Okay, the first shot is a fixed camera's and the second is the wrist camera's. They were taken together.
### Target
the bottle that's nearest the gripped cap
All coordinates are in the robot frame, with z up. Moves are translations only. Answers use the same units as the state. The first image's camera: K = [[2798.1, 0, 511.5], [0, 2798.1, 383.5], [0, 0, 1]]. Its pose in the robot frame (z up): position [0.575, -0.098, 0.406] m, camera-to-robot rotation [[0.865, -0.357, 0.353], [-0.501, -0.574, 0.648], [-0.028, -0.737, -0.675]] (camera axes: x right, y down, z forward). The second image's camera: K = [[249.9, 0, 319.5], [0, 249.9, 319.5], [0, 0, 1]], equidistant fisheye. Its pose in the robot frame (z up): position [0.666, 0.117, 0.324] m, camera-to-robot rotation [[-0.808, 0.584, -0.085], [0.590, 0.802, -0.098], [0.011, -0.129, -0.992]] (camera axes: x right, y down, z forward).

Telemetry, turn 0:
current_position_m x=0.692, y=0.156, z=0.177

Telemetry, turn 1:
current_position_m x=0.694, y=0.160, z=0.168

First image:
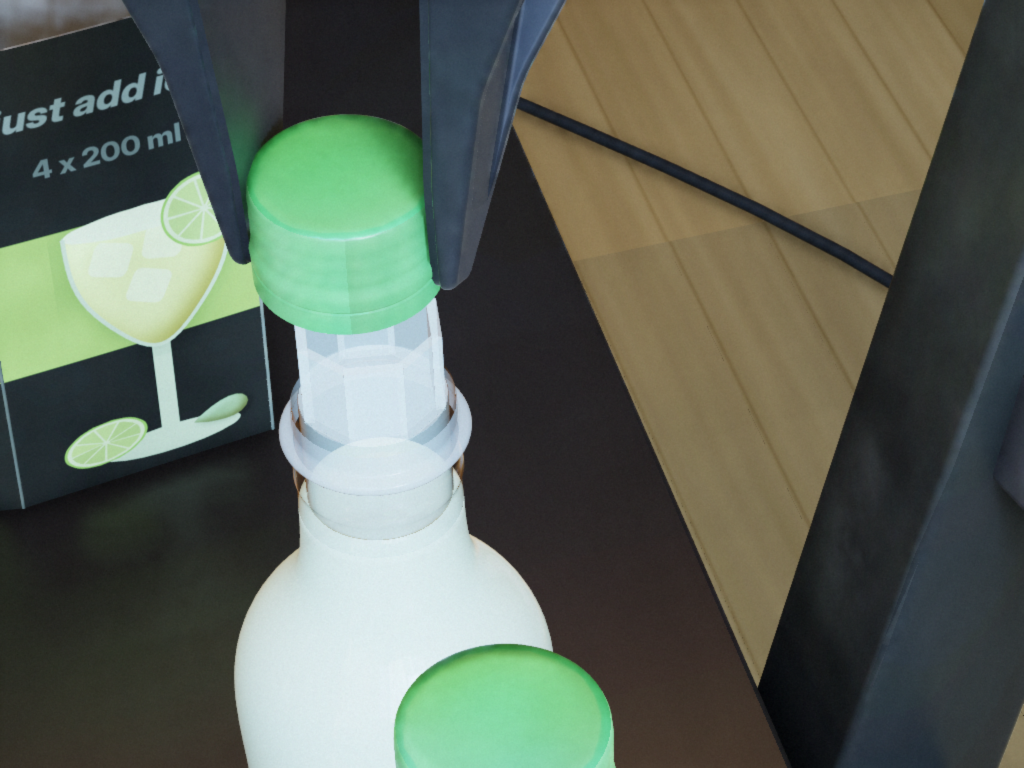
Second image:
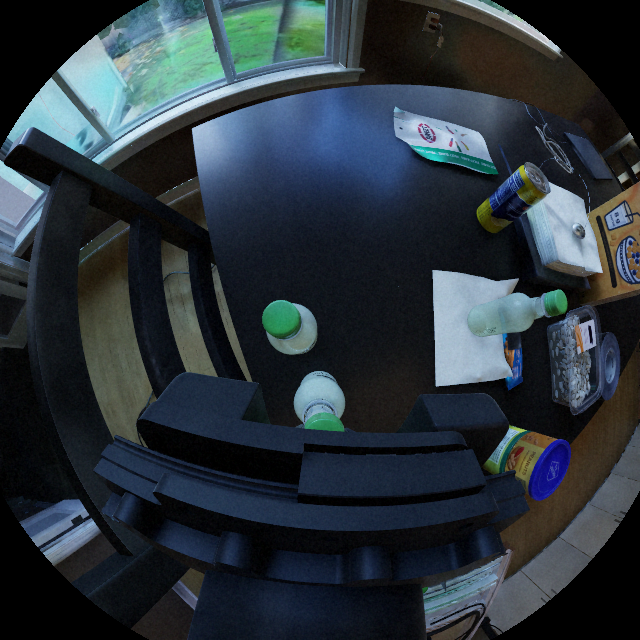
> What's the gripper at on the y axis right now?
0.160 m

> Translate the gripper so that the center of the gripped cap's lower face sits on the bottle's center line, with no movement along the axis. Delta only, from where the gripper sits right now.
x=0.000, y=-0.004, z=0.000

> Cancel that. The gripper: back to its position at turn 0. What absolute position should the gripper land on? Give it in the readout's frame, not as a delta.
x=0.692, y=0.156, z=0.177
